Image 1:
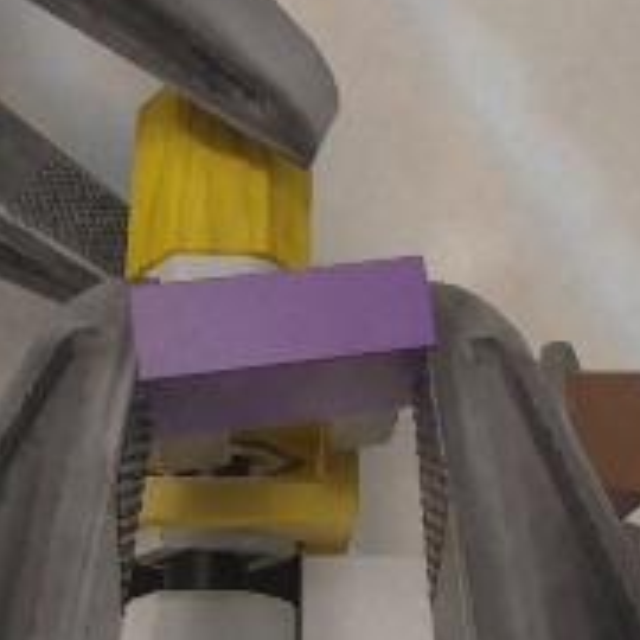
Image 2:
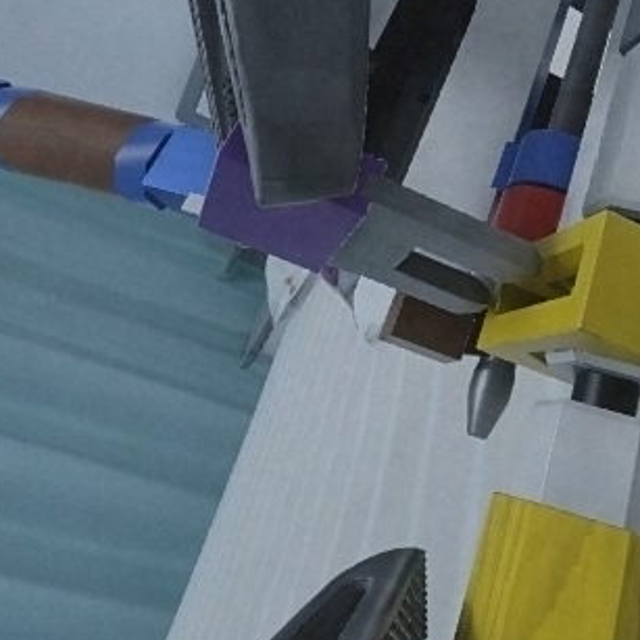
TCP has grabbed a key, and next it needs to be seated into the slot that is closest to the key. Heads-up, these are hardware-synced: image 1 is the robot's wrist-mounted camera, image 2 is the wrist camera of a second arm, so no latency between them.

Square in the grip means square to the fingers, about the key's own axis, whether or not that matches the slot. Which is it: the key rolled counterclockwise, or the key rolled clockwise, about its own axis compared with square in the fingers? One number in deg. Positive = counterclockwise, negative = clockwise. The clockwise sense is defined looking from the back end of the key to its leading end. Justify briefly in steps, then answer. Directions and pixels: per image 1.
Across its leading end, its midline runs from (167, 462) to (377, 434)
Square in the fingers, that would run from (167, 445) to (378, 450)
So it's rolled about 9° counterclockwise
Answer: 9
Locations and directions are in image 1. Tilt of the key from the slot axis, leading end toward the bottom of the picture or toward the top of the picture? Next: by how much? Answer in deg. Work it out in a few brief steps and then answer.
Leading end at (273, 448)
30 mm back along its center line: (280, 363)
If it were straight, that would be at (279, 361)
The difference has a component of 2.1 px toward the bottom of the picture
At about 11.02 px/mm, that's 2.1 / 11.02 = 0.2 mm
Its back end leans asin(0.2 / 30) = 0° that way
Answer: 0°
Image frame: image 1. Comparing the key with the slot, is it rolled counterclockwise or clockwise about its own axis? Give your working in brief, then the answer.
Across its leading end, its midline runs from (167, 462) to (377, 434)
Matched to the slot, that would run from (167, 447) to (378, 448)
So it's rolled about 8° counterclockwise
Answer: Counterclockwise
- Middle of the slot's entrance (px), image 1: (208, 450)
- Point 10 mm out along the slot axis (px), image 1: (206, 425)
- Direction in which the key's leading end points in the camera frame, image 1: [-0.09, 0.44, 0.89]
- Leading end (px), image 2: (509, 288)
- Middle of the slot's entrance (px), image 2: (535, 282)
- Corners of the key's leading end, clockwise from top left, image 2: (480, 300), (548, 256), (544, 275), (476, 316)
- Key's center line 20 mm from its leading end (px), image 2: (382, 235)
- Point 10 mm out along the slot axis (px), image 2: (470, 255)
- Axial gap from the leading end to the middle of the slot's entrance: 0.8 mm
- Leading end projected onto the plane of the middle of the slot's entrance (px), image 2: (514, 290)
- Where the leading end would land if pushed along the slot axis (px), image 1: (273, 450)
